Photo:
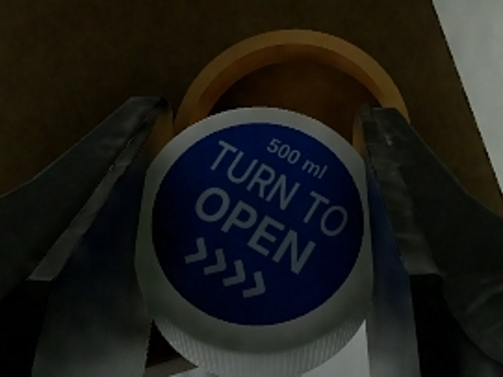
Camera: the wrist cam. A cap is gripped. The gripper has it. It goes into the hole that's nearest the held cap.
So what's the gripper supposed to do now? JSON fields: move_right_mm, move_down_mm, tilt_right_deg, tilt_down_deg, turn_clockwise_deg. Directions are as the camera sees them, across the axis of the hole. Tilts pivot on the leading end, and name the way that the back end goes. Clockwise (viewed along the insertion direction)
{"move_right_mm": 2.2, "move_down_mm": -19.7, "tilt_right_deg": -6, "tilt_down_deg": 11, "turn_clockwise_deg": 0}
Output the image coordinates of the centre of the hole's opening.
(290, 143)
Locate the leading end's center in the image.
(259, 259)
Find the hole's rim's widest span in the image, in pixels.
212 px
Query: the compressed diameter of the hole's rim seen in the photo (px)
205 px
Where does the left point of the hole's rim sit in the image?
(185, 146)
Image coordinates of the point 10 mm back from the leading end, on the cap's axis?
(258, 233)
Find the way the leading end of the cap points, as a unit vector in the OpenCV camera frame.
[0.00, 0.51, 0.86]
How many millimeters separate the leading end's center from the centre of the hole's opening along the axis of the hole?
Can't tell exactly when looking along the axis: roughly 8 to 25 mm. A look from the side would help.
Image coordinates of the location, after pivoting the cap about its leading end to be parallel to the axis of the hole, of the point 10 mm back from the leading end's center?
(249, 249)
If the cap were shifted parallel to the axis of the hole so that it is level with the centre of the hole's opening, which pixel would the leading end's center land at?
(275, 276)
